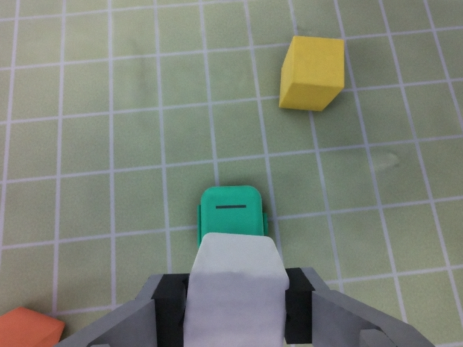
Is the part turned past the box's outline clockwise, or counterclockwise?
clockwise
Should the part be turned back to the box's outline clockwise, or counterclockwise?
counterclockwise
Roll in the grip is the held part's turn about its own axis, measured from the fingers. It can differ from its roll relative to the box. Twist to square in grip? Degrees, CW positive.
-7°
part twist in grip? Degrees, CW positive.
+7°
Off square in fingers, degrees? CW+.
+7°
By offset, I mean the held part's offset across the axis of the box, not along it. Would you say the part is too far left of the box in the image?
No
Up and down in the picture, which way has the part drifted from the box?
Down
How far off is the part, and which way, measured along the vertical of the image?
16.0 mm toward the bottom
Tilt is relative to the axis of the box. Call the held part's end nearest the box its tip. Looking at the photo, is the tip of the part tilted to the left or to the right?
To the left.
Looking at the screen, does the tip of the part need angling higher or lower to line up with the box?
Lower
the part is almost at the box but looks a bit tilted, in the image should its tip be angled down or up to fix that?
its tip should be angled down.
